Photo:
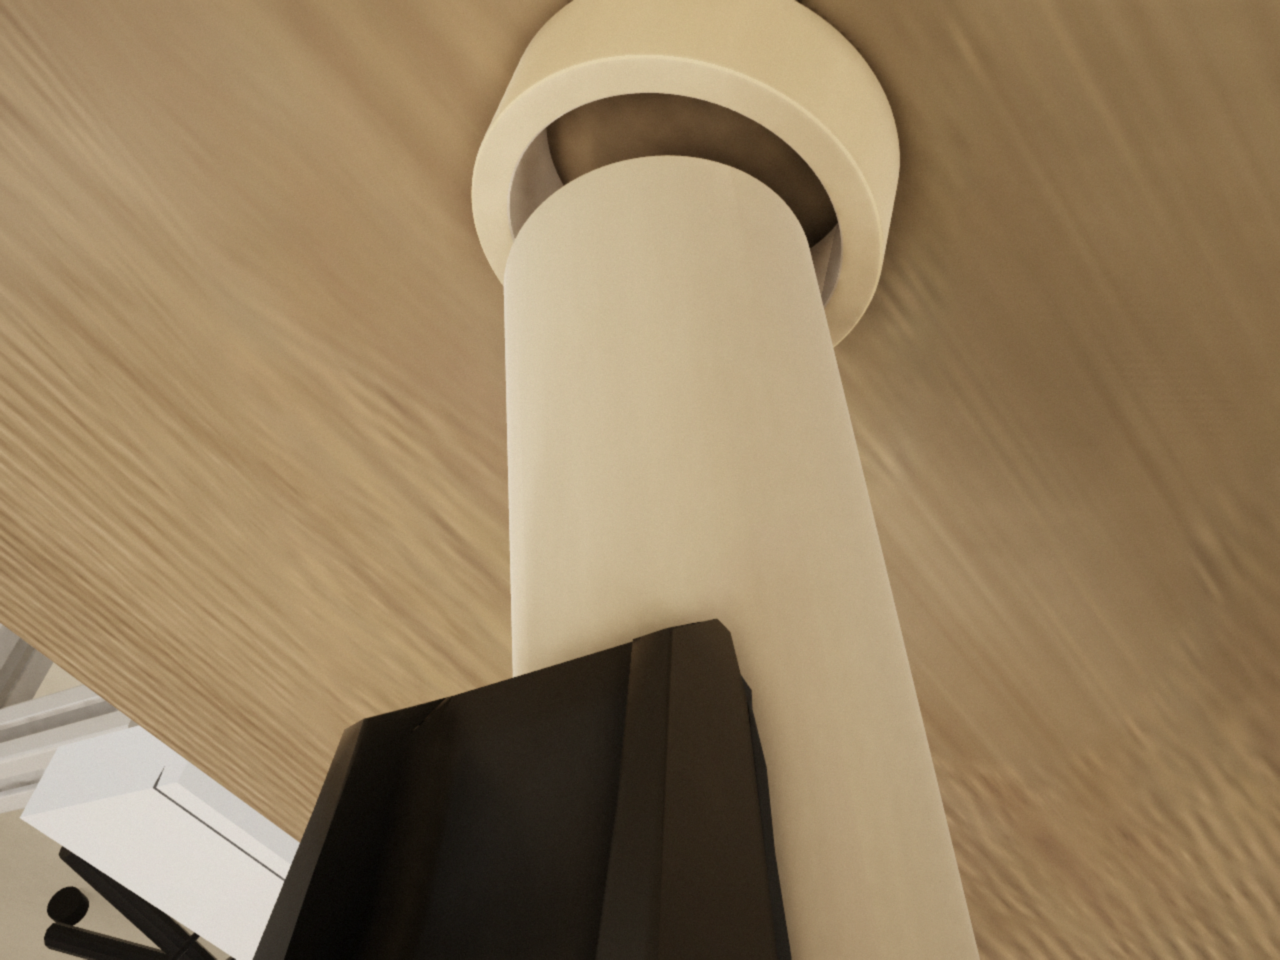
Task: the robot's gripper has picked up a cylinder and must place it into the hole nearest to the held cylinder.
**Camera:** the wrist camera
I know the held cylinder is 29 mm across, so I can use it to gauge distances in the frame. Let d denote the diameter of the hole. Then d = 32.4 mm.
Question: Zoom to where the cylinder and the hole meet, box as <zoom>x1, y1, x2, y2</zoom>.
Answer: <zoom>350, 0, 1110, 760</zoom>
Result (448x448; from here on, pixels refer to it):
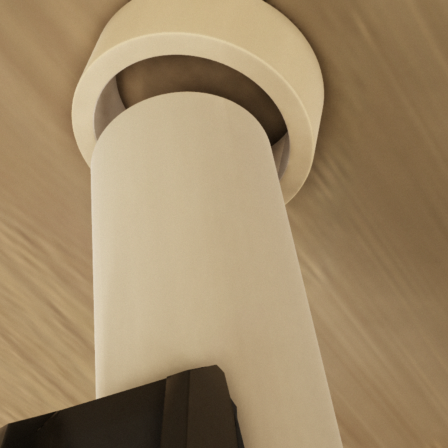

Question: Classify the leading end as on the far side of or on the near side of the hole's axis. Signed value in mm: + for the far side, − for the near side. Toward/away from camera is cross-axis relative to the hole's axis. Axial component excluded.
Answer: 0

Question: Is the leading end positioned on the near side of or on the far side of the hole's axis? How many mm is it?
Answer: 0 mm

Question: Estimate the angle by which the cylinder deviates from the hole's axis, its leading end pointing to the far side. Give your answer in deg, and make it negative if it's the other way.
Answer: 6

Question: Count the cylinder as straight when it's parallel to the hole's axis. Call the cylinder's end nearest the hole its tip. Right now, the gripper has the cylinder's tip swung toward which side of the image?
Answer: Left

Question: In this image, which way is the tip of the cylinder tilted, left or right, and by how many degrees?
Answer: Left, 16 degrees
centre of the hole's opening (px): (189, 141)
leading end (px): (181, 166)
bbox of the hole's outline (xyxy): [93, 56, 288, 213]
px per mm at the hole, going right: 6.1
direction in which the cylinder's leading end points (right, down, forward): [-0.07, -0.72, 0.69]
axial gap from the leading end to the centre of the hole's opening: 7 mm
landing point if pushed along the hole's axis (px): (189, 141)
